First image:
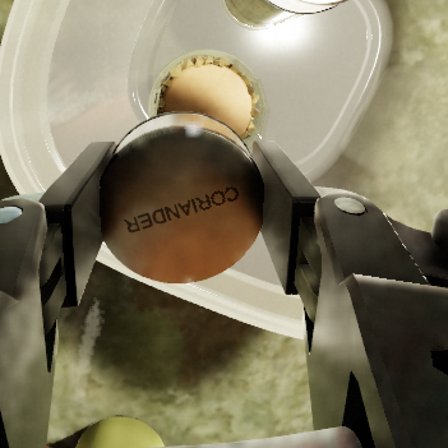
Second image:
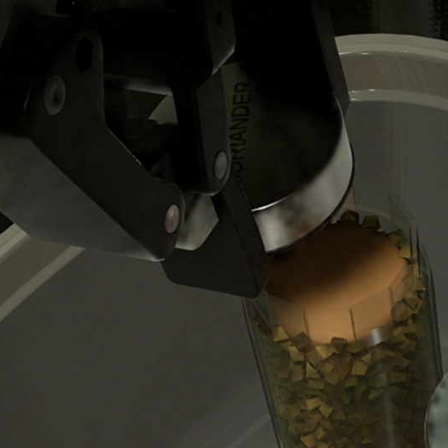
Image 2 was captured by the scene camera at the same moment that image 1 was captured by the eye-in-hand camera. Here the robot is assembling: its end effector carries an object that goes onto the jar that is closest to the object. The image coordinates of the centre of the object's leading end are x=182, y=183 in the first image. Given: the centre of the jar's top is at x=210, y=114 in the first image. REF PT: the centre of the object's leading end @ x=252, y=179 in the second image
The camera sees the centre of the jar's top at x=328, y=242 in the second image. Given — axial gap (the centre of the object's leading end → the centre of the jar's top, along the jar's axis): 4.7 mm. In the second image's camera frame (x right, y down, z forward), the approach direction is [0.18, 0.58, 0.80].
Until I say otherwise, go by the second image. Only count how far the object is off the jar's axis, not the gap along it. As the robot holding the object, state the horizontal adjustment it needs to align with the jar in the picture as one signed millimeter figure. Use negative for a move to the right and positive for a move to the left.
-13.1 mm
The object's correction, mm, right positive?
13.1 mm
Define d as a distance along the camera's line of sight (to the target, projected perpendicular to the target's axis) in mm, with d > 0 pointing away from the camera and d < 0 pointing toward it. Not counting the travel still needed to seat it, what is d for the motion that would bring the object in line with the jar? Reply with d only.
-17.5
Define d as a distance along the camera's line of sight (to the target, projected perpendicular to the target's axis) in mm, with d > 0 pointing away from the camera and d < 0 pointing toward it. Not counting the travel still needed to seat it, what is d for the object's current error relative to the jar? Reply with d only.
17.5
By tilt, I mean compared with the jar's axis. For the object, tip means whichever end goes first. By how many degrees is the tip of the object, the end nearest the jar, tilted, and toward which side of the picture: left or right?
2.7° to the right
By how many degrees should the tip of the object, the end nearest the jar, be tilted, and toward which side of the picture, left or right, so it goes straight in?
2.7° to the left
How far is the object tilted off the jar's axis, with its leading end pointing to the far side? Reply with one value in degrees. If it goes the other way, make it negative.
-1.3
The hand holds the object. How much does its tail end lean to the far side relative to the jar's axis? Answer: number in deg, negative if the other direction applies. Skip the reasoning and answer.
1.3
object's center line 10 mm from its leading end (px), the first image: x=181, y=200
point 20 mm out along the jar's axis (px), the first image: x=216, y=128
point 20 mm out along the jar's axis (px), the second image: x=317, y=180
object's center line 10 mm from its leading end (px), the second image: x=242, y=148
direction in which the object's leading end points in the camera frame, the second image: [0.23, 0.59, 0.78]
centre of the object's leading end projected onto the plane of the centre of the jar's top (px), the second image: x=255, y=193
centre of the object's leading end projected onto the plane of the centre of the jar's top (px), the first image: x=182, y=178
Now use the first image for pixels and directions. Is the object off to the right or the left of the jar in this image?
The left
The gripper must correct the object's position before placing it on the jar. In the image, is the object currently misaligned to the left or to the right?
To the left
